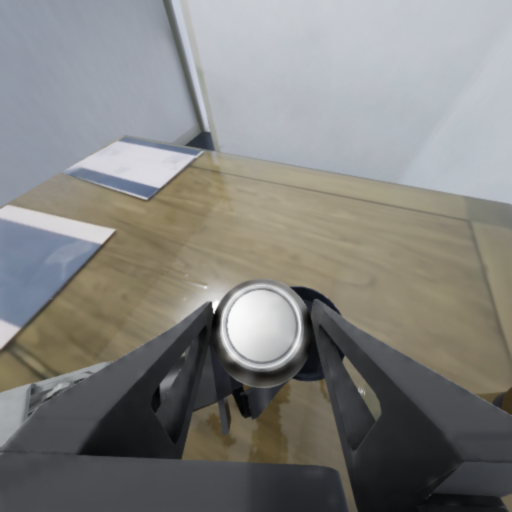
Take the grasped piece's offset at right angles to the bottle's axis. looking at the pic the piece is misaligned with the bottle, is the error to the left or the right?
to the left
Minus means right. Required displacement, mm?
-26.1 mm
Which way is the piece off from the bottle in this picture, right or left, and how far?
Left, 26.1 mm
